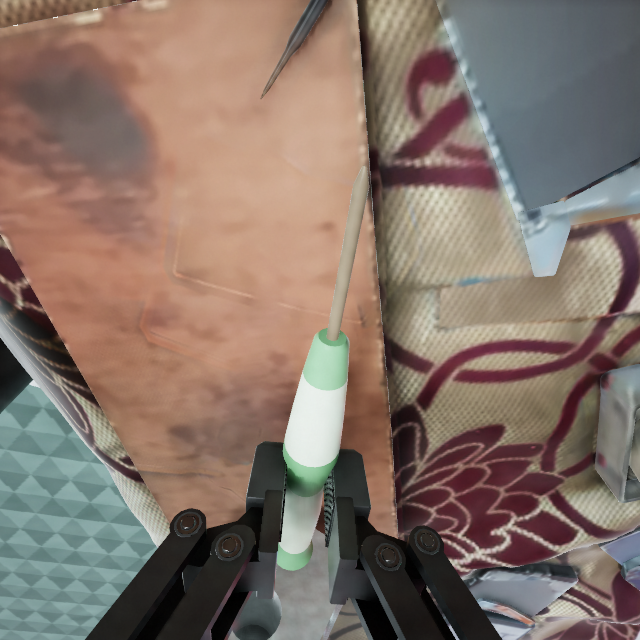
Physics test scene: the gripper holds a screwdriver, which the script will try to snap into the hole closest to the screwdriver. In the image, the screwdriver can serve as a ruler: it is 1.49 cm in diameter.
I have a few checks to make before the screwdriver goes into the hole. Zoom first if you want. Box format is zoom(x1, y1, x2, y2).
zoom(140, 370, 410, 640)
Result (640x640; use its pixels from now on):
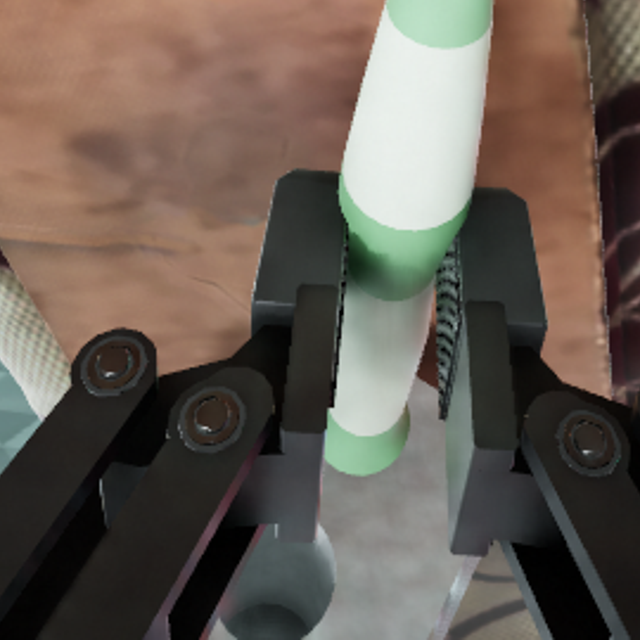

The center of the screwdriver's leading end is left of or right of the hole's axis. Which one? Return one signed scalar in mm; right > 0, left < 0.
+9.4

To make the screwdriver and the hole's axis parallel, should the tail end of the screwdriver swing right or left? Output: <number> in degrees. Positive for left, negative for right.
-1

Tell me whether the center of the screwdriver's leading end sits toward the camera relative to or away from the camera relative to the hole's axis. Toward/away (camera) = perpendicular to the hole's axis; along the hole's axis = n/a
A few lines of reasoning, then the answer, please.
Leading end at (360, 424), hole at (274, 573)
Gap along the axis ≈ 21.7 mm
Pushed straight in, it lands at (346, 498)
Its miss has a component of 84.9 px away from the camera
Scale that way ≈ 7.07 px/mm
Offset = 84.9 / 7.07 = 12.0 mm
Answer: Away

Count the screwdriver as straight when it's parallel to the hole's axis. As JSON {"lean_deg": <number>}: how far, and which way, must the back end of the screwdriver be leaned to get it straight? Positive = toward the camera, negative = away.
{"lean_deg": -9}

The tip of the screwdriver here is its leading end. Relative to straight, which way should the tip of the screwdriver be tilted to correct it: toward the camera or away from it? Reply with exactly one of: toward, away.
toward
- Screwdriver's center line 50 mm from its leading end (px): (392, 256)
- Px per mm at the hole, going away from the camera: 7.6
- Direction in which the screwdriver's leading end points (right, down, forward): [-0.12, 0.77, 0.62]
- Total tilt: 9°
